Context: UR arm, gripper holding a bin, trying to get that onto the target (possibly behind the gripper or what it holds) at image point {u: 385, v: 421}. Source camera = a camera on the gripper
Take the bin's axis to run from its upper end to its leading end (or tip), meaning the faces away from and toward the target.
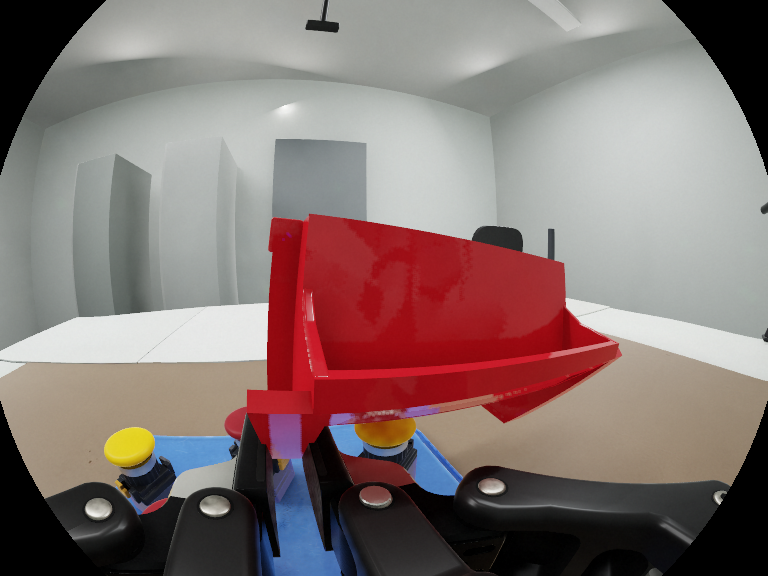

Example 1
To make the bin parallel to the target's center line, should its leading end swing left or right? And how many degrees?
8° right

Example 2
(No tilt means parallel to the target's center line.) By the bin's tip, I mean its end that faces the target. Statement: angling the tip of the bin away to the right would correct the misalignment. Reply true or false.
true

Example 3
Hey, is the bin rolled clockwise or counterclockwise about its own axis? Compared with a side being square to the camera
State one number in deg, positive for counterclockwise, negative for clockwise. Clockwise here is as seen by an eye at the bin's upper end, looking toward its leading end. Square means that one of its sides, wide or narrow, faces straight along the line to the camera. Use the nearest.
20

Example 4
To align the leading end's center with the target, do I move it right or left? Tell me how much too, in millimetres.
10.3 mm right

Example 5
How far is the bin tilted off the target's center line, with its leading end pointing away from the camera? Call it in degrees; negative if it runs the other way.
0

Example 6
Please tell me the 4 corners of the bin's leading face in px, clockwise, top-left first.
(273, 329), (403, 332), (521, 419), (269, 461)

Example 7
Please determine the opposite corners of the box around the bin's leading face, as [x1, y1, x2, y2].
[269, 329, 521, 461]

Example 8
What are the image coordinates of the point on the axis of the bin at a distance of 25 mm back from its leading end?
(371, 329)

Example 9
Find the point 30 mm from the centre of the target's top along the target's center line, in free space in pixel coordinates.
(384, 380)

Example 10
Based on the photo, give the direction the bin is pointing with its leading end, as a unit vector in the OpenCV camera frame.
[-0.13, 0.98, 0.13]

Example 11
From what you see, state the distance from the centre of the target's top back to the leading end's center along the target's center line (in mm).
37.5

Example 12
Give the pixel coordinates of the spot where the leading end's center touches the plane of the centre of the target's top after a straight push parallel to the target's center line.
(369, 420)

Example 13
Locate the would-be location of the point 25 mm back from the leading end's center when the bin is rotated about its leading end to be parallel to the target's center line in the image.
(365, 329)

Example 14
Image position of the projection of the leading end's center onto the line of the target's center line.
(384, 369)

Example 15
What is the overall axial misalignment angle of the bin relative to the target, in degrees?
8
